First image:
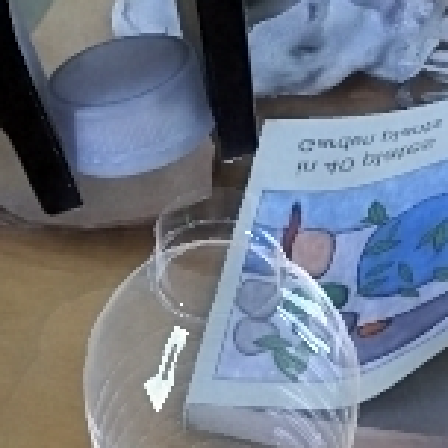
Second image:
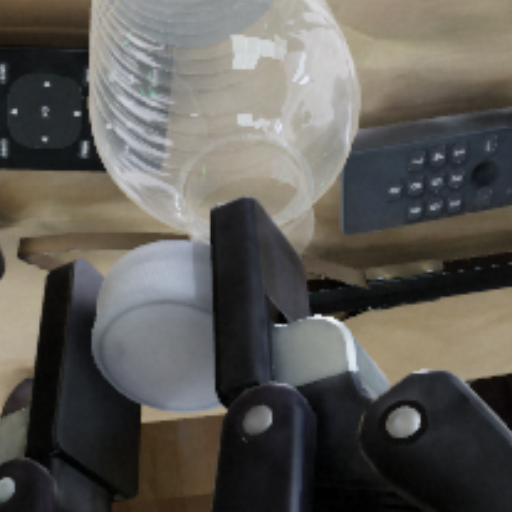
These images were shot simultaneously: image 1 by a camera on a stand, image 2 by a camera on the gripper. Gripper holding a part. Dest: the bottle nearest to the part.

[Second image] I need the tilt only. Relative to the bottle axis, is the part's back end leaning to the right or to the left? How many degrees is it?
11° left
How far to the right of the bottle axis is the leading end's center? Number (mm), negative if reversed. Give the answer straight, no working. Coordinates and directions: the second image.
-14
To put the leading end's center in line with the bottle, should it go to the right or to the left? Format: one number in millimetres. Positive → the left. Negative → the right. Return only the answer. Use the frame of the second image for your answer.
-14
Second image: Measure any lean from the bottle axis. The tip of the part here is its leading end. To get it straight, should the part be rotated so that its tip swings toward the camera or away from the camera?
Toward the camera
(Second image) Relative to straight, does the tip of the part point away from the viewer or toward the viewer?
away
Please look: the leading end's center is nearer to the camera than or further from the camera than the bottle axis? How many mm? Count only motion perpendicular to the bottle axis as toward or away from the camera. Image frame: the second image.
2 mm nearer
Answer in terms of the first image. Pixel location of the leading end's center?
(137, 128)
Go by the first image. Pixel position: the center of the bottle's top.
(218, 264)
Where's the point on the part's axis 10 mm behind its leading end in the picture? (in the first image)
(122, 78)
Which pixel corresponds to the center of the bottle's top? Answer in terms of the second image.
(245, 197)
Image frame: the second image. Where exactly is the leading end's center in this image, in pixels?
(183, 308)
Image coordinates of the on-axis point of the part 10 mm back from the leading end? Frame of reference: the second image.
(176, 348)
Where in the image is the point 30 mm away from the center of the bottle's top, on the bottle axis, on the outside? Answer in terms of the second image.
(268, 302)
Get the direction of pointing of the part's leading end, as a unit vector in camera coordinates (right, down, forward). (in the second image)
[0.10, -0.54, 0.84]
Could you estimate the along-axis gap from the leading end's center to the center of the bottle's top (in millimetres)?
30
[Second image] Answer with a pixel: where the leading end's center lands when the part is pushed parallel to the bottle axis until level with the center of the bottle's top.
(171, 200)
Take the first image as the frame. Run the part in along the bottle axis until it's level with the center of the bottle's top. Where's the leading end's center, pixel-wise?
(149, 250)
